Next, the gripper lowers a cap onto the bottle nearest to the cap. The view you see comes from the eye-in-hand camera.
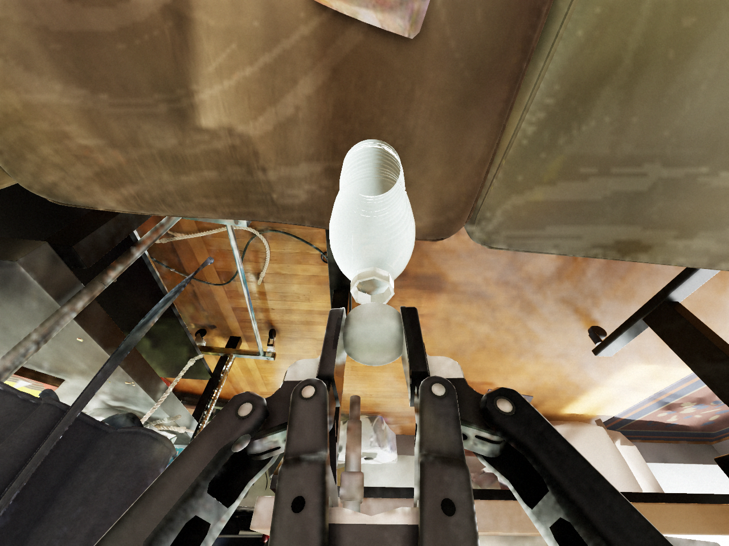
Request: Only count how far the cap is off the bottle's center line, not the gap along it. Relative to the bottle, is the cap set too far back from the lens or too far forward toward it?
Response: Too far forward toward the lens, 1.7 mm.
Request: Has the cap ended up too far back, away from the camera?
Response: No
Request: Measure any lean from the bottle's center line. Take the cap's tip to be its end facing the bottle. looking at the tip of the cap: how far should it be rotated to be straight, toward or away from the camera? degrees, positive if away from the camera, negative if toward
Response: -13°
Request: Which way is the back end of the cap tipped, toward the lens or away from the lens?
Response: Toward the lens
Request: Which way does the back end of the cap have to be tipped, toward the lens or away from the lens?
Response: Away from the lens
